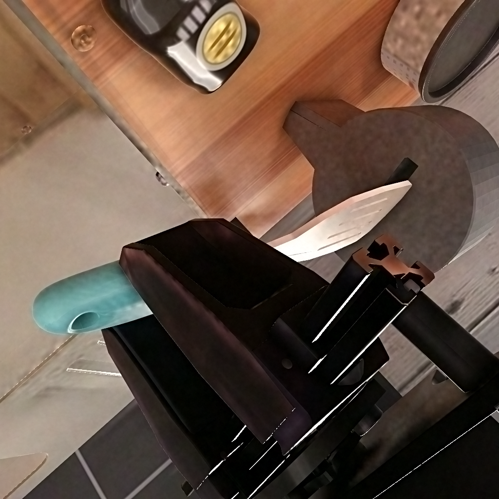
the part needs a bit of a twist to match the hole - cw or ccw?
ccw
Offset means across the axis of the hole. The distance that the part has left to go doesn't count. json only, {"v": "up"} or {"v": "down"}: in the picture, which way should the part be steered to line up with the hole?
{"v": "up"}
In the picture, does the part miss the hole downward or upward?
It misses downward in the picture.
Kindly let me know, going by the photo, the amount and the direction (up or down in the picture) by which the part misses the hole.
Down, 4.8 mm
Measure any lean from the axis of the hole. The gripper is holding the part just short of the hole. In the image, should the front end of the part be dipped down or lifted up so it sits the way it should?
up
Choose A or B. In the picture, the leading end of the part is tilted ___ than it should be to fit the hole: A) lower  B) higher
A
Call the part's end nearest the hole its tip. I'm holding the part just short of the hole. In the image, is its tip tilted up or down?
Down
